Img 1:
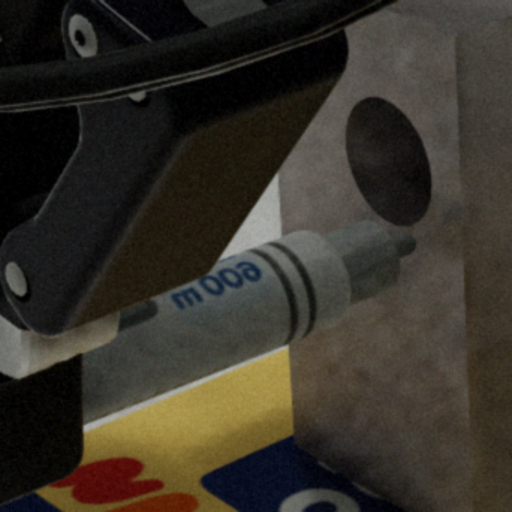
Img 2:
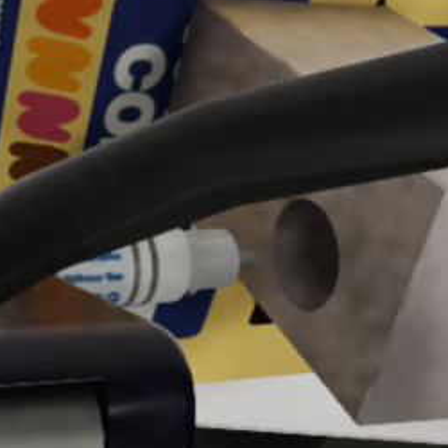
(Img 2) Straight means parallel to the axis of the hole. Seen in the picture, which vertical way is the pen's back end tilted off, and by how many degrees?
Down, 2°
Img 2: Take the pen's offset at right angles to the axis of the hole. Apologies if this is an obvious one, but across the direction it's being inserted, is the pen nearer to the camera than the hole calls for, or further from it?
further
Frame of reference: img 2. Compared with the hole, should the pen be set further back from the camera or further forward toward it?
Further forward
